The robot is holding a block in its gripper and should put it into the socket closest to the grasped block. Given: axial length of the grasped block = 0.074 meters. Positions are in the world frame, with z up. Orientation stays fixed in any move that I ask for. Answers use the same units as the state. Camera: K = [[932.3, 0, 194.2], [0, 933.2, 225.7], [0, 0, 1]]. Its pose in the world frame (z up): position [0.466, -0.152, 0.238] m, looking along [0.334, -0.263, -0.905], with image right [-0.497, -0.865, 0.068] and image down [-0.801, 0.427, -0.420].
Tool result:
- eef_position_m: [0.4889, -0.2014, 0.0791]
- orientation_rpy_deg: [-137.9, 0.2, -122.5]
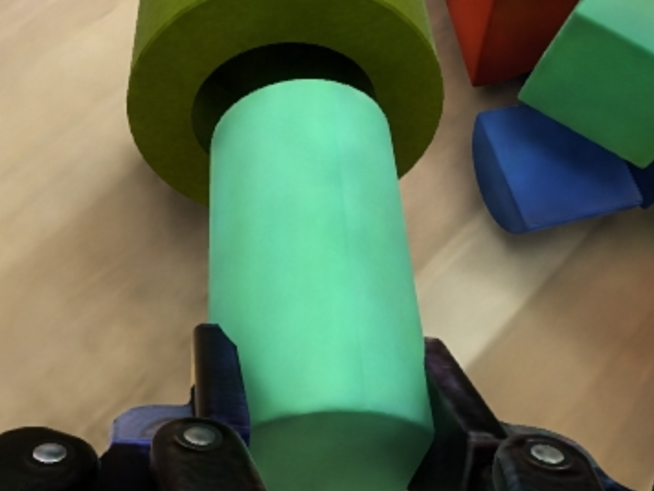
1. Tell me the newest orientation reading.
[-137.9, 0.2, -122.5]
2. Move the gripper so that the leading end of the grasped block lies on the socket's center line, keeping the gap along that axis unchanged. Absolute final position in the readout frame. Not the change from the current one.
[0.4904, -0.1988, 0.0785]
